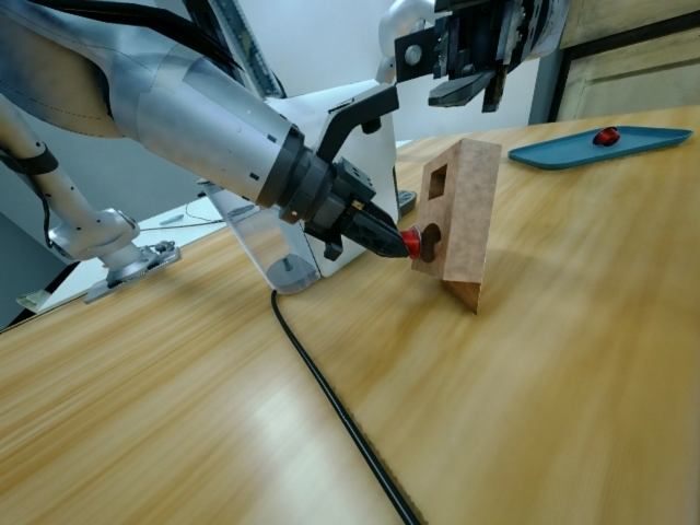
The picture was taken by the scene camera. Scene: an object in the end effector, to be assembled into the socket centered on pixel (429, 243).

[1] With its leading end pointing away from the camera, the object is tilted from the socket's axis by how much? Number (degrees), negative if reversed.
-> 0

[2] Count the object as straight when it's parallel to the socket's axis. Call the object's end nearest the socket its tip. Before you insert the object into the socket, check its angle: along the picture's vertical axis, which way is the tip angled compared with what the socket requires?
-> Up

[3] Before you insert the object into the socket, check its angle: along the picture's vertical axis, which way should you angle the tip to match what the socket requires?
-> Down

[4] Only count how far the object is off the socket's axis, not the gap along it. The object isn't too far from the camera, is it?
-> Yes, it is.

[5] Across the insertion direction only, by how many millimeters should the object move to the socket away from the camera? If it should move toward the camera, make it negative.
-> -24.5 mm

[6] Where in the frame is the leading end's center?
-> [414, 242]

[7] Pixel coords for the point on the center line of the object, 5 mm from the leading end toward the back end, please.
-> [409, 242]

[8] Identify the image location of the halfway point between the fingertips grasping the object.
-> [403, 245]

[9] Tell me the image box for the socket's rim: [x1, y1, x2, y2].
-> [419, 223, 441, 263]

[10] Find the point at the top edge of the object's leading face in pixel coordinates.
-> [414, 225]

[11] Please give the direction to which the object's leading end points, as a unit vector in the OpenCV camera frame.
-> [0.99, -0.04, 0.13]

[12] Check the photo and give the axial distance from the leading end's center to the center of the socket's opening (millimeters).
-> 3.7 mm

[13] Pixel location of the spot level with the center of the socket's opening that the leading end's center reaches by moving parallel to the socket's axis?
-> [417, 243]
